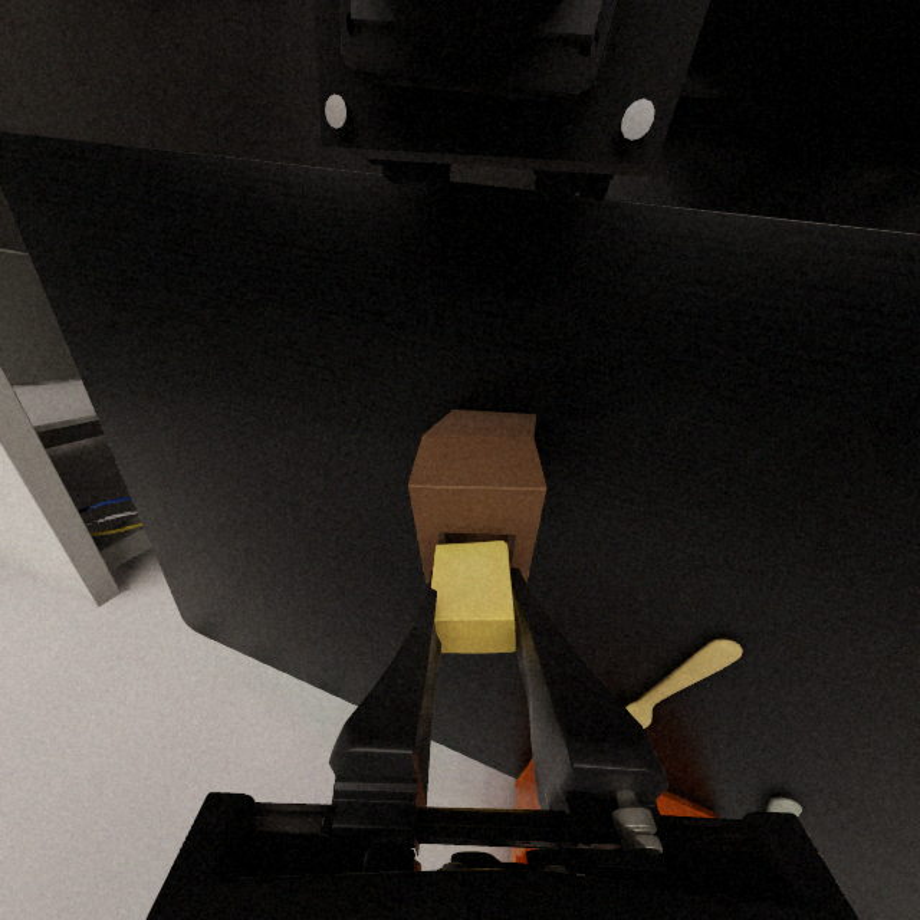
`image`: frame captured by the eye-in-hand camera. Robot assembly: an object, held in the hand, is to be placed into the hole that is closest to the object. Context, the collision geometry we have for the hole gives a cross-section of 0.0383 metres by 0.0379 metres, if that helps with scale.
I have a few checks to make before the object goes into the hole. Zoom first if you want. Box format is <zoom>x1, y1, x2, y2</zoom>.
<zoom>420, 480, 580, 640</zoom>
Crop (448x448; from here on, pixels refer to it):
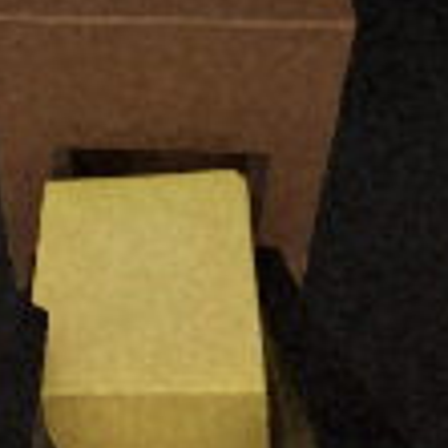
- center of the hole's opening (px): (157, 214)
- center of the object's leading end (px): (154, 230)
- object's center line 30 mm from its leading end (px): (157, 406)
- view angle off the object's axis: 57°
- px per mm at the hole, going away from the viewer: 3.2
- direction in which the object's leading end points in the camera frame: [0.03, -0.62, 0.79]
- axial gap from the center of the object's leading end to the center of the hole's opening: 4.5 mm
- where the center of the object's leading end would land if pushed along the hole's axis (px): (154, 209)
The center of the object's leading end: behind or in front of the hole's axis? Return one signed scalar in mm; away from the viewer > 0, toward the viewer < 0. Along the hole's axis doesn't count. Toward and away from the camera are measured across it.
-1.7
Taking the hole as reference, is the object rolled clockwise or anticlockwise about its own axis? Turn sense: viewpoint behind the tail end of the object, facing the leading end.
anticlockwise
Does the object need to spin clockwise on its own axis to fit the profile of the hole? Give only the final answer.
yes
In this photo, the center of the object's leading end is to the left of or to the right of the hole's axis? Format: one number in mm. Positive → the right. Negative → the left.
-0.5
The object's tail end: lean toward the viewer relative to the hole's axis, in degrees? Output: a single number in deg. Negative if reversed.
-1
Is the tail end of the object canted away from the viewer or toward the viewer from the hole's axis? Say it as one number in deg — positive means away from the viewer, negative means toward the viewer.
+1
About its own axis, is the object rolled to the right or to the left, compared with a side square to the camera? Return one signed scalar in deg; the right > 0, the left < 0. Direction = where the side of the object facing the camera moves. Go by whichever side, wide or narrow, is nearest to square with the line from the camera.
-6
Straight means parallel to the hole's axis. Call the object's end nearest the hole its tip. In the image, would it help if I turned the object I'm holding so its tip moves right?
Yes
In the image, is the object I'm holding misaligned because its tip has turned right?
No
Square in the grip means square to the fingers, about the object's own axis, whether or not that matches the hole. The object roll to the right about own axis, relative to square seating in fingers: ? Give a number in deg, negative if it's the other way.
-8
